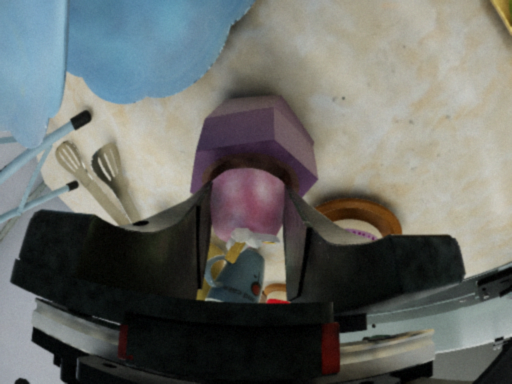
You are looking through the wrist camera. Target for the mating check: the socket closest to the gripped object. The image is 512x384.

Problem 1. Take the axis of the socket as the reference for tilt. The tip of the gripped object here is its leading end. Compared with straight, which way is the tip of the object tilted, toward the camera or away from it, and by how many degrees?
Away from the camera, 3°
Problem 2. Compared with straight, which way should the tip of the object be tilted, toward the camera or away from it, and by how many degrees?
Toward the camera, 3°
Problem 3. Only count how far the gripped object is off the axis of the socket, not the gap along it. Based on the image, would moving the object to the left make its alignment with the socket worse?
Yes
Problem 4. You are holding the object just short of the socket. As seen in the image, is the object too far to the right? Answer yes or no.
No
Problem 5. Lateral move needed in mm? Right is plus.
1 mm
